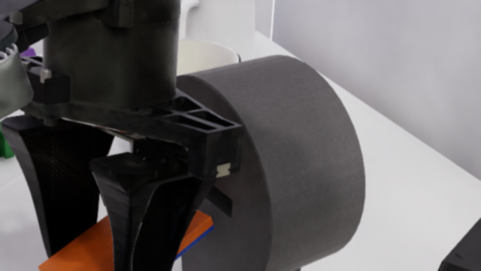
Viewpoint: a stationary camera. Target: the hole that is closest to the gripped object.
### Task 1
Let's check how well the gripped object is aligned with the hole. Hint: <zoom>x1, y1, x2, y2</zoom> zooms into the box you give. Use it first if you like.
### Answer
<zoom>20, 31, 260, 271</zoom>
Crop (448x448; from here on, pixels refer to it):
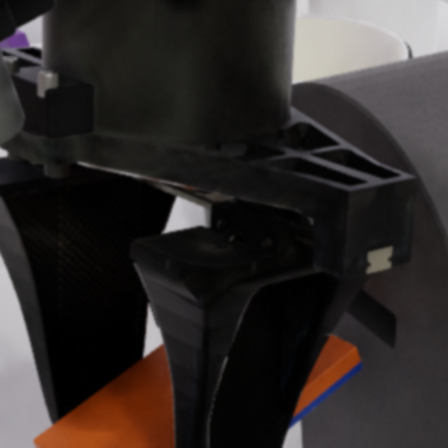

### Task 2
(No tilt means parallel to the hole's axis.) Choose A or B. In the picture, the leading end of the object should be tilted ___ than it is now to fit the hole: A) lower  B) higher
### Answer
A

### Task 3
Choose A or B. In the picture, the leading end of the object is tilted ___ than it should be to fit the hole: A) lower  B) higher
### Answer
B

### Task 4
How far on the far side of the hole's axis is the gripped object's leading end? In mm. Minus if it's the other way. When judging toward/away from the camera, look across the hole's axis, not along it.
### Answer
3.1

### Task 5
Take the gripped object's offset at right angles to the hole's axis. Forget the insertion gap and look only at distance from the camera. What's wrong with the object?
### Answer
Too far from the camera.

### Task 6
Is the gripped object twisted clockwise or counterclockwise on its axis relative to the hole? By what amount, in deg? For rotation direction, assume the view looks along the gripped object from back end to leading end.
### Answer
Counterclockwise, 5 degrees

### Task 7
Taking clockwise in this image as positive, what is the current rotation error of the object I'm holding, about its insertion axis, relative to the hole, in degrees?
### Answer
-5°

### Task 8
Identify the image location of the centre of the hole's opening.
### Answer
x=339, y=288

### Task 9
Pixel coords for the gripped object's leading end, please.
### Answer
x=298, y=326

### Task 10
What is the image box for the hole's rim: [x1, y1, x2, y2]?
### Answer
[288, 232, 396, 350]

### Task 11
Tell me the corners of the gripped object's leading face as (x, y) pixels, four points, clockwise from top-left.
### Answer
x=236, y=286, x=358, y=345, x=365, y=368, x=244, y=308

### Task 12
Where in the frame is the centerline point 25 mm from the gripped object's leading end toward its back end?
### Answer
x=228, y=380

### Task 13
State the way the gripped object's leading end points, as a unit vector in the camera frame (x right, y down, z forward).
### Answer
[0.68, -0.52, 0.52]

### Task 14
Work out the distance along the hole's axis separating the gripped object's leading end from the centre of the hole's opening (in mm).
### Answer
13.8 mm

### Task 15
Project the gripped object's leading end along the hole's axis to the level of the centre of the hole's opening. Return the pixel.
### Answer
x=341, y=312
